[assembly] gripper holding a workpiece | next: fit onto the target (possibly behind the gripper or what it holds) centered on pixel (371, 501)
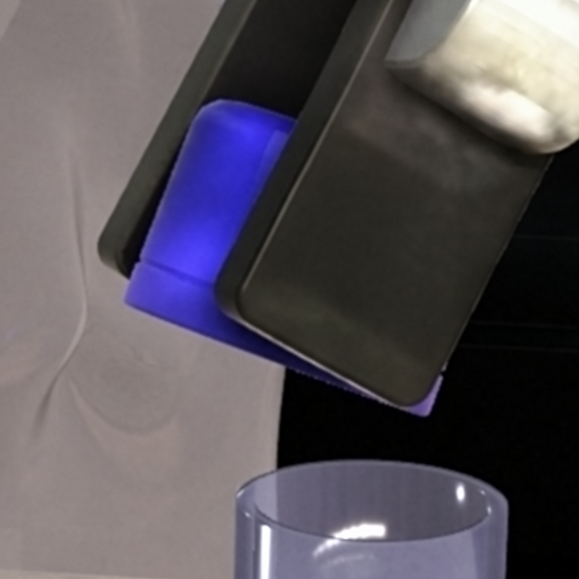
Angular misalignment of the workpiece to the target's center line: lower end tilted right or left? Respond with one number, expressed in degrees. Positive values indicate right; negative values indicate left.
-18.6
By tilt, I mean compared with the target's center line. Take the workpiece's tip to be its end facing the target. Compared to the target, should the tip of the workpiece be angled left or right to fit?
Right.
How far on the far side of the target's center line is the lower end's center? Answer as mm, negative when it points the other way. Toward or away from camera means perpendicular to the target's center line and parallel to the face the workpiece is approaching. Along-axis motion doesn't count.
13.6
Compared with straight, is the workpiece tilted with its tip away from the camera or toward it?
It's tilted with its tip toward the camera.
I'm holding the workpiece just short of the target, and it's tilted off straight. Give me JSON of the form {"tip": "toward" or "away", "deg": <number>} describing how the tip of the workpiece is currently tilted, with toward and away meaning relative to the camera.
{"tip": "toward", "deg": 16.4}
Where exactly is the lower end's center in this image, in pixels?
(274, 360)
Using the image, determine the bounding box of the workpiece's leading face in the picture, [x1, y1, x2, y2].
[122, 303, 426, 417]
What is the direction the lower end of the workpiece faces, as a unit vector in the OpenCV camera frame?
[-0.35, 0.94, 0.06]
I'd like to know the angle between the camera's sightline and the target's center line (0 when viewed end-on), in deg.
71.2 degrees
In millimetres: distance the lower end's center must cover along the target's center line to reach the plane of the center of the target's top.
9.1 mm
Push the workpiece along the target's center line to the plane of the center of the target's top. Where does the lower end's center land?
(272, 452)
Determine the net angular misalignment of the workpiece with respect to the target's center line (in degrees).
24.6 degrees
